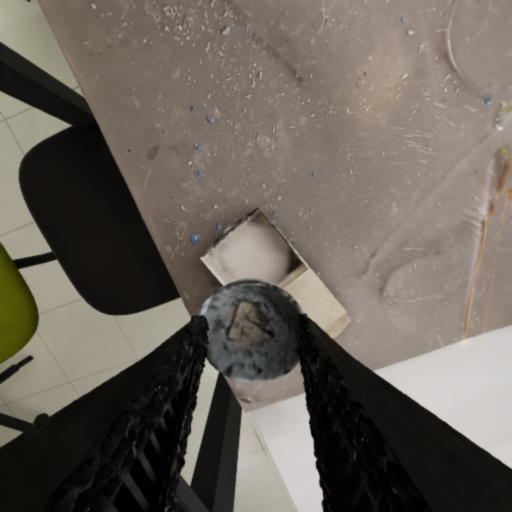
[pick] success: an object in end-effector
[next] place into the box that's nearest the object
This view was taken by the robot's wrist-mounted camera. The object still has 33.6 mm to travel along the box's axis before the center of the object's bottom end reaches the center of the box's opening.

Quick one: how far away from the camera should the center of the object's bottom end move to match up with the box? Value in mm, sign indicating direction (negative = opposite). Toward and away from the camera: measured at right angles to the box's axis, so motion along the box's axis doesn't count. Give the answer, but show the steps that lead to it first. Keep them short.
Leading end at (251, 322), box at (255, 264)
Gap along the axis ≈ 33.6 mm
Pushed straight in, it lands at (253, 296)
Its miss has a component of 32.9 px away from the camera
Scale that way ≈ 1.42 px/mm
Offset = 32.9 / 1.42 = 23.2 mm
So: -23.2

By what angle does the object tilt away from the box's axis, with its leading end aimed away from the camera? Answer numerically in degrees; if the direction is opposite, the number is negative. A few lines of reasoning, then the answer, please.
If it were straight, the object would be seen about 29° from end-on
It's seen about 24° from end-on
Its back end leans 29 - 24 = 5° towards the camera, so its leading end points away from the camera
So: 5
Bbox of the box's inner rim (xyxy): [201, 208, 308, 313]
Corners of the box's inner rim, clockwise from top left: (201, 258), (259, 208), (308, 269), (251, 313)
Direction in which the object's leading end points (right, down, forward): [0.01, -0.10, 0.99]
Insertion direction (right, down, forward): [0.02, -0.20, 0.98]
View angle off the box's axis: 14 degrees
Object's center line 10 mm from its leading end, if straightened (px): (251, 332)
